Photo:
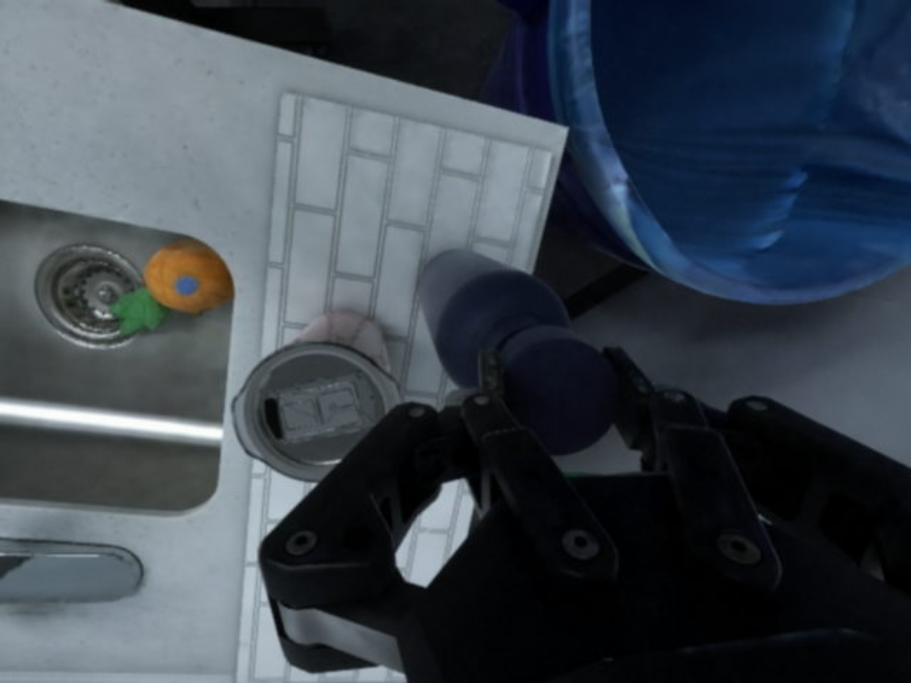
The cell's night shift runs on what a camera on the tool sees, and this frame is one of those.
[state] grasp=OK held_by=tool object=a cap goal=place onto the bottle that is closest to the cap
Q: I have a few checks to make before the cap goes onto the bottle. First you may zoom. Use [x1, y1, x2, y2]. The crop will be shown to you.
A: [440, 290, 610, 460]
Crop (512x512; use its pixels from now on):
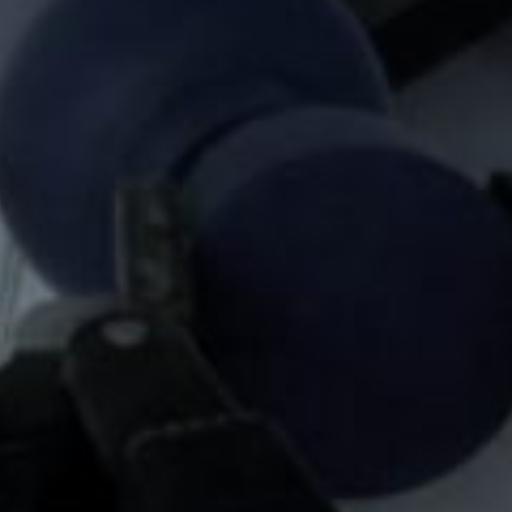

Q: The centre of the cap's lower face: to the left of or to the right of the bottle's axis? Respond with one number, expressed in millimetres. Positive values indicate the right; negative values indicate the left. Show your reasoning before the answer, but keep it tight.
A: Leading end at (315, 261), bottle at (271, 232)
Gap along the axis ≈ 14.5 mm
Pushed straight on, it lands at (281, 225)
Its miss has a component of 10.1 px to the right
Scale that way ≈ 6.71 px/mm
Offset = 10.1 / 6.71 = 1.5 mm
Answer: 1.5

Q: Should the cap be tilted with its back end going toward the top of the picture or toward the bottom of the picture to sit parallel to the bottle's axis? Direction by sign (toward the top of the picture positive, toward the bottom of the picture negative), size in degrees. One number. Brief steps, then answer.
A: Leading end at (315, 261)
20 mm back along its center line: (344, 310)
If it were straight, that would be at (371, 319)
The difference has a component of 9.5 px toward the top of the picture
At about 7.88 px/mm, that's 9.5 / 7.88 = 1.2 mm
Its back end leans asin(1.2 / 20) = 3° that way, so its leading end points toward the bottom of the picture
Answer: -3

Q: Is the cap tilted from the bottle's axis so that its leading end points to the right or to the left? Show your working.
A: Leading end at (315, 261)
20 mm back along its center line: (344, 310)
If it were straight, that would be at (371, 319)
The difference has a component of 27.0 px to the left
At about 8.05 px/mm, that's 27.0 / 8.05 = 3.4 mm
Its back end leans asin(3.4 / 20) = 10° that way, so its leading end points to the right
Answer: Right

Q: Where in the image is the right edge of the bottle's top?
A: (393, 226)

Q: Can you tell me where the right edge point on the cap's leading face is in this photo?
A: (475, 260)

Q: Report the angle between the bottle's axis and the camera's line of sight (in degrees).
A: 26

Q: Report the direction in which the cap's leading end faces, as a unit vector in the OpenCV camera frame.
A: [0.03, -0.21, 0.98]
